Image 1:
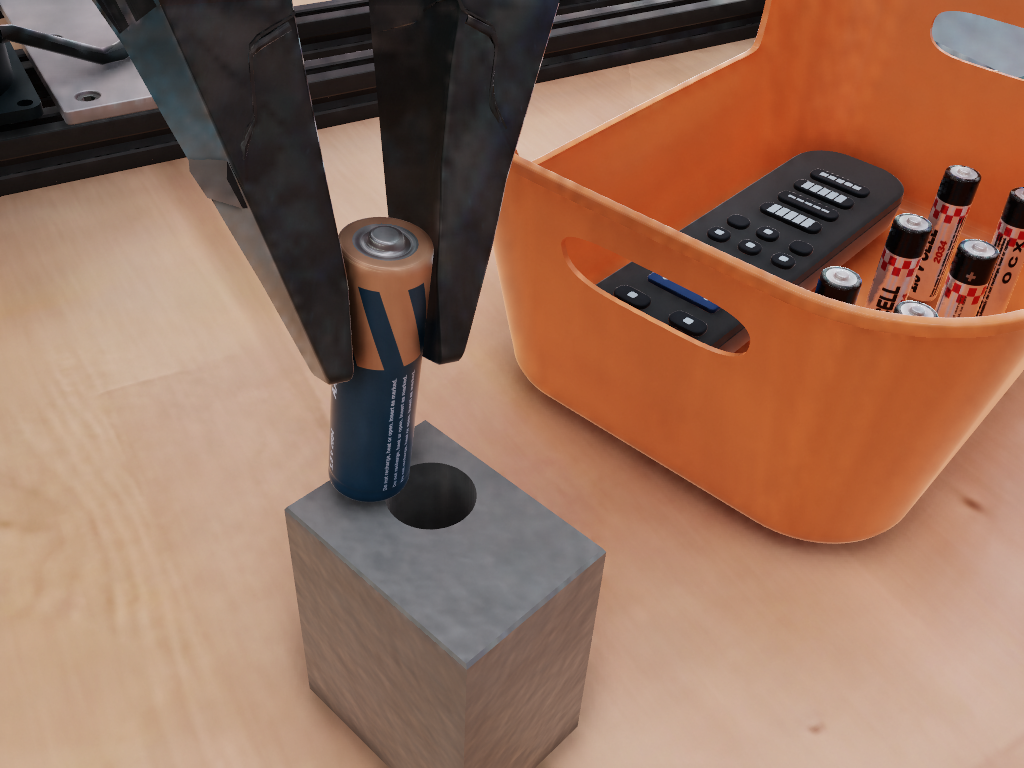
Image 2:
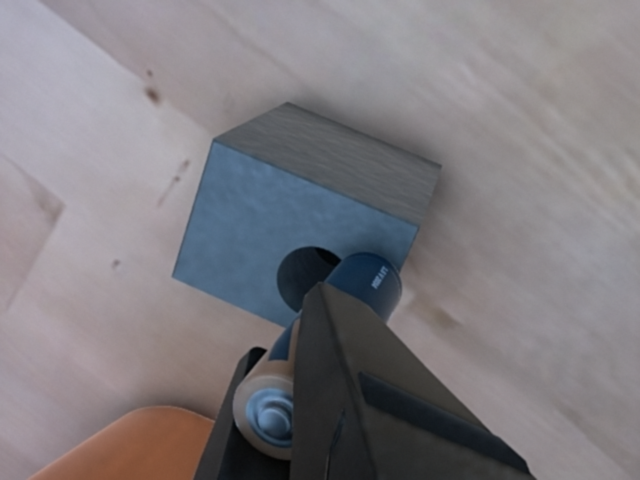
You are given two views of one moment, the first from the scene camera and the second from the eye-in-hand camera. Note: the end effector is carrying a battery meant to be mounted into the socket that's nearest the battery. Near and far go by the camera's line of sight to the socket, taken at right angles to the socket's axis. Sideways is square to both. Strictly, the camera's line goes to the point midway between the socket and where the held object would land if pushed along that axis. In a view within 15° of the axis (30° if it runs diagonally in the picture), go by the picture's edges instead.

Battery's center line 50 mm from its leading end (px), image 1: (386,235)
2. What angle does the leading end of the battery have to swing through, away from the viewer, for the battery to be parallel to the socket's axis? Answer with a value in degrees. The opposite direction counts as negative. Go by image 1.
-1
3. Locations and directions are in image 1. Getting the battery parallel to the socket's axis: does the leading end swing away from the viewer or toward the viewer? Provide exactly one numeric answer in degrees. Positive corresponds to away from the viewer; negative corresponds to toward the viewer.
-1
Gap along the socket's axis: 1.3 mm
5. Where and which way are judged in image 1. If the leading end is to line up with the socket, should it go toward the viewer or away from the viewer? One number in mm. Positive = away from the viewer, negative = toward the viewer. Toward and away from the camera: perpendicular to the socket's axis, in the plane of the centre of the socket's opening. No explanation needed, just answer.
-4.5
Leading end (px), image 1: (368,473)
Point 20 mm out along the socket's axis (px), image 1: (430,410)
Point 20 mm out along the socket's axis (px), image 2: (287,323)
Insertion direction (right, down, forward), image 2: [0.23, -0.31, 0.92]
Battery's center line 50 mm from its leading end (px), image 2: (274,422)
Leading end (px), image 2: (368,283)
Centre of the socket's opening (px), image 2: (313,283)
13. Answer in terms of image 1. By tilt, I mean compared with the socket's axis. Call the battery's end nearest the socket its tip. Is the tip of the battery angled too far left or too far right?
Too far left
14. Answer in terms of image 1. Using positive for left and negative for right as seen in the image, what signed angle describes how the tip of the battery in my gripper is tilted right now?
5°
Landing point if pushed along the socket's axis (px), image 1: (369,479)
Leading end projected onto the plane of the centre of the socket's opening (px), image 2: (369,281)
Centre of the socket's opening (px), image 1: (431,494)
